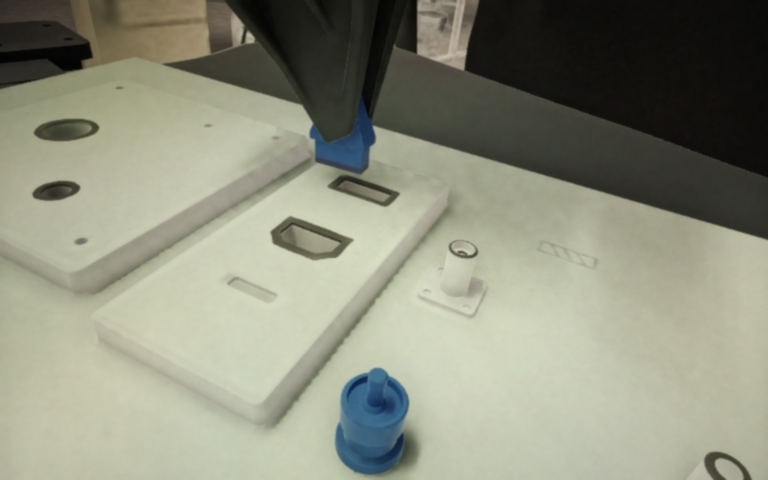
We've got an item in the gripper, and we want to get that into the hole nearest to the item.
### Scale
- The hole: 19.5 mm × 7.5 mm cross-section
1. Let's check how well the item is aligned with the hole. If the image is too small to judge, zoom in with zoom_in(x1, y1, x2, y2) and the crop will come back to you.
zoom_in(280, 80, 440, 240)
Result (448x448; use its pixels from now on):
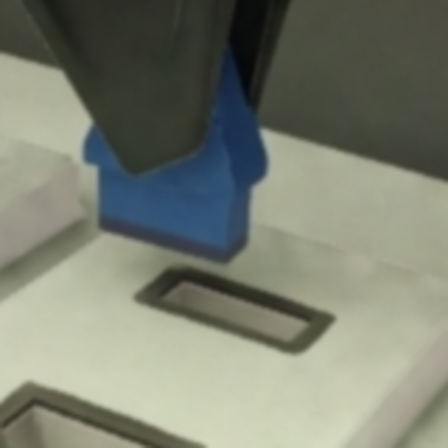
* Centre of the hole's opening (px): (235, 307)
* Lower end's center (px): (173, 237)
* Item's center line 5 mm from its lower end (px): (174, 202)
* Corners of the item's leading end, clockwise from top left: (97, 229), (123, 211), (248, 245), (225, 265)
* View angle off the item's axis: 64°
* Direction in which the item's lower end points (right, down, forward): [-0.08, 0.82, 0.57]
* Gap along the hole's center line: 6.5 mm

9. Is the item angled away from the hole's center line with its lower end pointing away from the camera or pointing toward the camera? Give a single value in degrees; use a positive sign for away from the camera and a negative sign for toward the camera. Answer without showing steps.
0

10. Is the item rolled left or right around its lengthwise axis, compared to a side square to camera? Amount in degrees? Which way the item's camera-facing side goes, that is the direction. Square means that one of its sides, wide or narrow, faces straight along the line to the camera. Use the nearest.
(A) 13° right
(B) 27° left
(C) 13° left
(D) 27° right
B

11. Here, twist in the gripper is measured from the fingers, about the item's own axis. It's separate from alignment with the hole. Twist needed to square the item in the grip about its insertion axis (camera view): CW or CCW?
CW

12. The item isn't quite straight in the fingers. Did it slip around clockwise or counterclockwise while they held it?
It slipped around counterclockwise, 7 degrees.

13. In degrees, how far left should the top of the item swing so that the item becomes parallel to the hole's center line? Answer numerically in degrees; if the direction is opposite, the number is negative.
-1

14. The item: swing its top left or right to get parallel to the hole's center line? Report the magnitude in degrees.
1° right

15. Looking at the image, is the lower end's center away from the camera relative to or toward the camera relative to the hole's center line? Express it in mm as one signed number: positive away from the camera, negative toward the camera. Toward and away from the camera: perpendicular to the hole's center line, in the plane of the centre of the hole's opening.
5.5

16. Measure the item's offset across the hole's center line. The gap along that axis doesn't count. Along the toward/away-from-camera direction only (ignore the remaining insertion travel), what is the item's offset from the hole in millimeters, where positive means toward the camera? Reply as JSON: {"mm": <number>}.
{"mm": -5.5}

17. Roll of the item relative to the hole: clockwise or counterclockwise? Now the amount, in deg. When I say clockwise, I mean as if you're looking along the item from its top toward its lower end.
3° counterclockwise
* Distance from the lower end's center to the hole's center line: 10.3 mm
